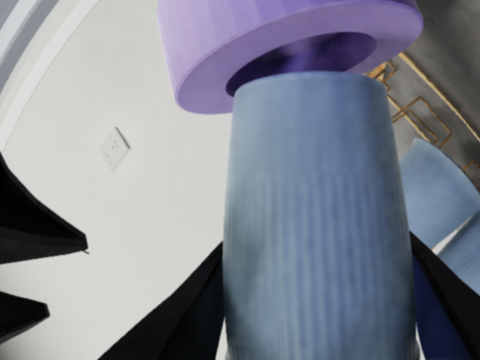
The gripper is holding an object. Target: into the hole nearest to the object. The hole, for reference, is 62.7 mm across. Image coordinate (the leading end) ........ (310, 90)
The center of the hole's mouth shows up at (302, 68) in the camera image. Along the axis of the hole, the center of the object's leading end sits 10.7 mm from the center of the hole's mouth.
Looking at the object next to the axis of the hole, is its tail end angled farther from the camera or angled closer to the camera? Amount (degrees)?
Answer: 0 degrees
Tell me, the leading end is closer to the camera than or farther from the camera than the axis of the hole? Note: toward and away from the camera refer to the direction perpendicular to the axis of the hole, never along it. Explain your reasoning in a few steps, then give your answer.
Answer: Leading end at (310, 90), hole at (302, 68)
Gap along the axis ≈ 10.7 mm
Pushed straight in, it lands at (301, 65)
Its miss has a component of 3.1 px closer to the camera
Scale that way ≈ 0.73 px/mm
Offset = 3.1 / 0.73 = 4.2 mm
Answer: Closer
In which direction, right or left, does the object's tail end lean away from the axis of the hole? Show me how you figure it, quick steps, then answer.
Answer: Leading end at (310, 90)
50 mm back along its center line: (315, 220)
If it were straight, that would be at (350, 214)
The difference has a component of 35.5 px left
At about 2.59 px/mm, that's 35.5 / 2.59 = 13.7 mm
Its tail end leans asin(13.7 / 50) = 16° that way, so its leading end points right
Answer: Left
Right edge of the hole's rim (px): (376, 47)
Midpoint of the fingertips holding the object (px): (318, 241)
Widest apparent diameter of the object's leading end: 151 px
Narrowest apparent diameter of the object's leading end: 34 px
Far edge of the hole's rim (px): (308, 86)
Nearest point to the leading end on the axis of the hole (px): (310, 93)
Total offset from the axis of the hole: 4.3 mm
